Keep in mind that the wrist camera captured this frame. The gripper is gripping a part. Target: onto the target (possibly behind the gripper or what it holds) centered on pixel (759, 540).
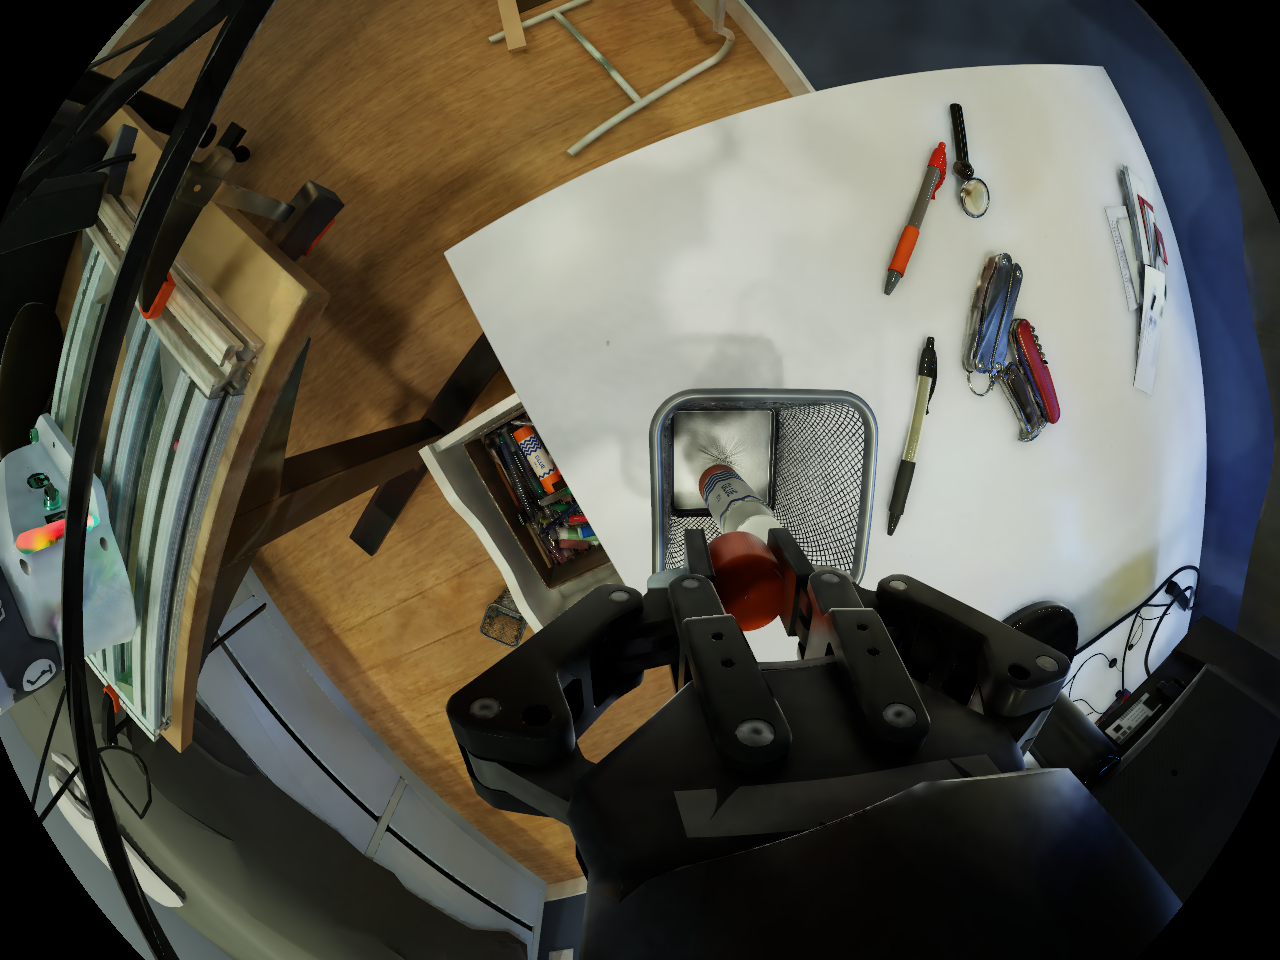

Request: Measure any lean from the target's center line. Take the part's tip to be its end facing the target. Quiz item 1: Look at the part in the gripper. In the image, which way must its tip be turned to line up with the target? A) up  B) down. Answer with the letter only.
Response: A
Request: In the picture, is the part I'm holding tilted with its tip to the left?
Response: No
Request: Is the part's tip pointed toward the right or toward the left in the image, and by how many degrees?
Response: Toward the right, 3°
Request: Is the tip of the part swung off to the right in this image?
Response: Yes.
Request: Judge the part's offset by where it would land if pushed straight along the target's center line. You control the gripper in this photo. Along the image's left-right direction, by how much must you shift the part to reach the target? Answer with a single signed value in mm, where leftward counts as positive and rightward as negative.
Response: -19 mm
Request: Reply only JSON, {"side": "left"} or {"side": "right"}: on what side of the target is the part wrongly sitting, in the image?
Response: {"side": "left"}
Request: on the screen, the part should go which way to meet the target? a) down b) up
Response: a
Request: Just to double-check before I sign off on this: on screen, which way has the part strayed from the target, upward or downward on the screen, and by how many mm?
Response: Upward, 5 mm
